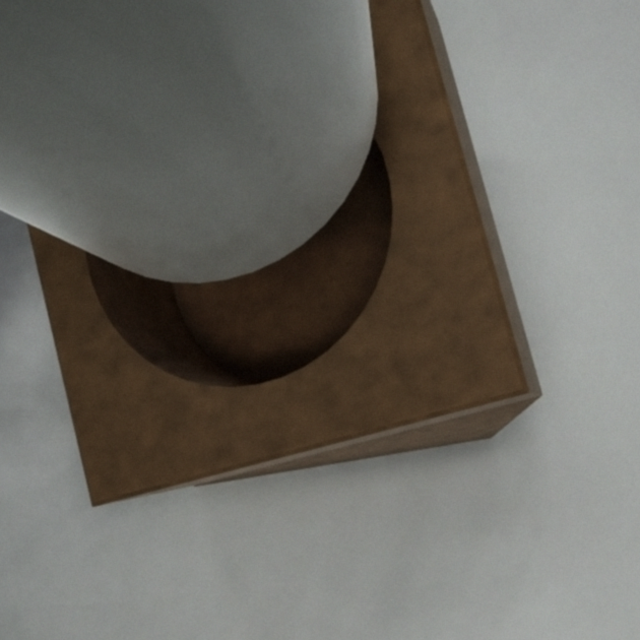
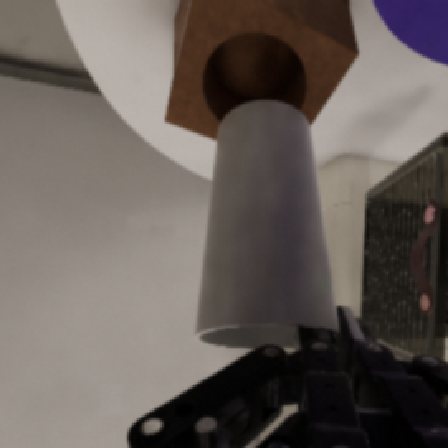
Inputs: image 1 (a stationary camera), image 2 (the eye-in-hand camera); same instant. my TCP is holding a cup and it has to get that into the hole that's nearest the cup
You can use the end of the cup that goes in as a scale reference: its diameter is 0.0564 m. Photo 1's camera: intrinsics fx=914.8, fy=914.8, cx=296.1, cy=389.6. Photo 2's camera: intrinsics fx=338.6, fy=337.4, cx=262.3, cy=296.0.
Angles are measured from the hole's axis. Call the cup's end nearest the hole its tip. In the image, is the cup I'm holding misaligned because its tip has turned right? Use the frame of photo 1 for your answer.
No
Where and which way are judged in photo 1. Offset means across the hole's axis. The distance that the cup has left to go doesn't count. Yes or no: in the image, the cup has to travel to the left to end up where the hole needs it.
Yes
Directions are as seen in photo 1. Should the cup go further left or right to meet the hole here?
left
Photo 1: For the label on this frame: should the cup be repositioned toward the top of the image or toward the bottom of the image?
Bottom
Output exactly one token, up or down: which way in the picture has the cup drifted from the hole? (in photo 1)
up
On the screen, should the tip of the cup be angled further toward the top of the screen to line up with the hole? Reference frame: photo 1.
Yes
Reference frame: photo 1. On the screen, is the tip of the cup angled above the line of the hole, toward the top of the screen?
No
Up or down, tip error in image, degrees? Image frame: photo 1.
Down 6°
